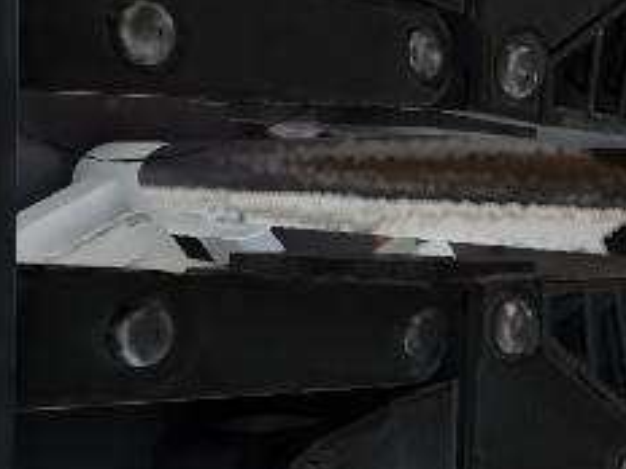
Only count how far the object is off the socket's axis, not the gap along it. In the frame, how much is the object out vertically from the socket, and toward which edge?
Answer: 2 mm, toward the top edge

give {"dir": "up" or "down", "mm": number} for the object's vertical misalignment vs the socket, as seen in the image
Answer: {"dir": "up", "mm": 2}

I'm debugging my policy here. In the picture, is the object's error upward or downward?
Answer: Upward

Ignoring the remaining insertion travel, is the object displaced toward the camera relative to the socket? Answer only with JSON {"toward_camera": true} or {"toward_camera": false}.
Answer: {"toward_camera": true}

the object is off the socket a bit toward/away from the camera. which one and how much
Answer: toward, 11 mm

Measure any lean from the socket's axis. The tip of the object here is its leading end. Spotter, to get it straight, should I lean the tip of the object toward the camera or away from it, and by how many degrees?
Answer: Toward the camera, 10°

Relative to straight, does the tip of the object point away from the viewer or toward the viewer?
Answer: away

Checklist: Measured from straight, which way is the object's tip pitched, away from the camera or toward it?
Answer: The tip is pitched 10° away from the camera.
